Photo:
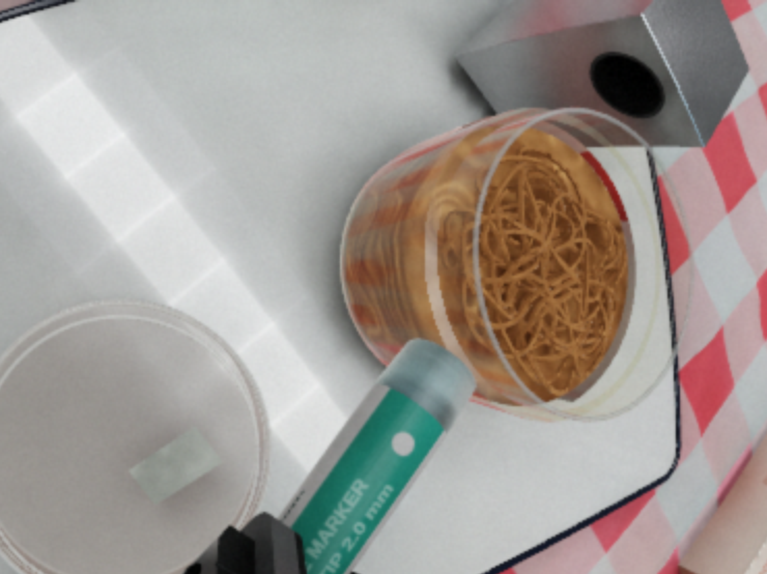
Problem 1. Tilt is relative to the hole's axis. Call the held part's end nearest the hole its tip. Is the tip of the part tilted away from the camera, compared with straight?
Yes

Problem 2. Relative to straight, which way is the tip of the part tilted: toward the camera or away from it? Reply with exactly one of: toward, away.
away

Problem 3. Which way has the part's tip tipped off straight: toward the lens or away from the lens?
Away from the lens, by 4°.

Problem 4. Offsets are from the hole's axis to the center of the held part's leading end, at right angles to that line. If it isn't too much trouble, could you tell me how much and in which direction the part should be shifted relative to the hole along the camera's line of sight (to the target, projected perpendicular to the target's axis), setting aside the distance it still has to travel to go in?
12.8 mm away from the camera

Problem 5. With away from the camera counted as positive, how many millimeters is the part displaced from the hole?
-12.8 mm

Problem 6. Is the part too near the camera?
Yes

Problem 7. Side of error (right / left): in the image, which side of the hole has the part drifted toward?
Right
